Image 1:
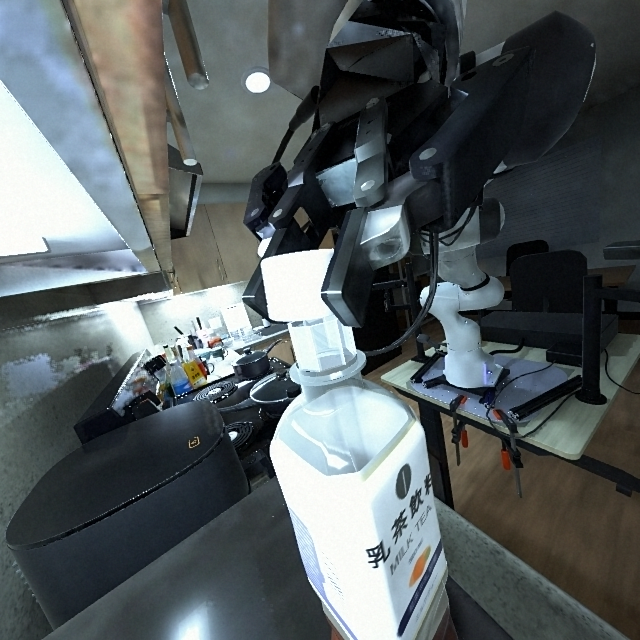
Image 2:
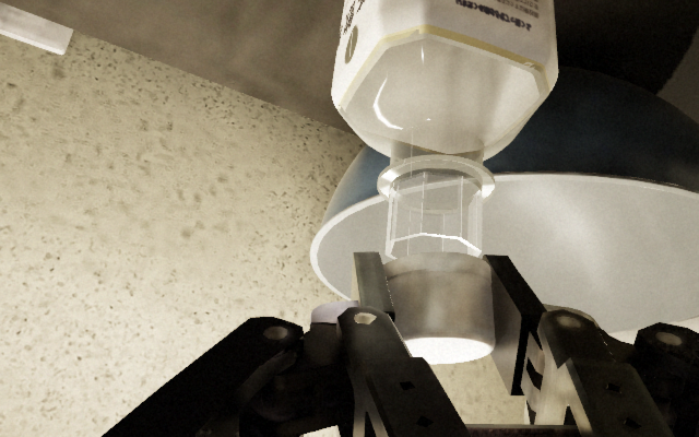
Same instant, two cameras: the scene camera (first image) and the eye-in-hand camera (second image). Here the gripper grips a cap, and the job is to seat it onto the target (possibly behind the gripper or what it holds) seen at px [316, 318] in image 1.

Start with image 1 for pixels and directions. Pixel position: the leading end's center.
(310, 311)
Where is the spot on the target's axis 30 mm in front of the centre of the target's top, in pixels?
(299, 244)
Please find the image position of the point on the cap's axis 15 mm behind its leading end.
(305, 272)
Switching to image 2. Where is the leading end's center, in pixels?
(432, 273)
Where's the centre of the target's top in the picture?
(431, 253)
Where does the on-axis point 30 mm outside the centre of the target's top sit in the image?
(426, 364)
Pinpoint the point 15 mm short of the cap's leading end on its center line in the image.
(435, 327)
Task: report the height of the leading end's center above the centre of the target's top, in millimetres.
4.2
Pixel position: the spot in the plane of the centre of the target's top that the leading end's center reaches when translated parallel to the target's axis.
(432, 259)
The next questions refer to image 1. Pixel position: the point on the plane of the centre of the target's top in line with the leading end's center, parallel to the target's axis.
(312, 321)
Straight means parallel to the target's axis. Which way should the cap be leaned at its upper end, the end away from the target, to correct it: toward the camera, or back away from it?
Back away from it
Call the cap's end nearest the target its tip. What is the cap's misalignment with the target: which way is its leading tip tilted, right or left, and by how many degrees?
Left, 5.8 degrees
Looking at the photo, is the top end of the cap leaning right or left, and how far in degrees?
Right, 5.8°
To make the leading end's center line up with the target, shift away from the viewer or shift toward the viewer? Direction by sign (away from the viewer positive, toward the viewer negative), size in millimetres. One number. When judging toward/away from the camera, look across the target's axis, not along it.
4.3
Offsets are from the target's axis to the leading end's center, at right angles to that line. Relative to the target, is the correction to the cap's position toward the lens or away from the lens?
Away from the lens
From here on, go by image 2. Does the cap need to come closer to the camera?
Yes.
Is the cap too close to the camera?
No.
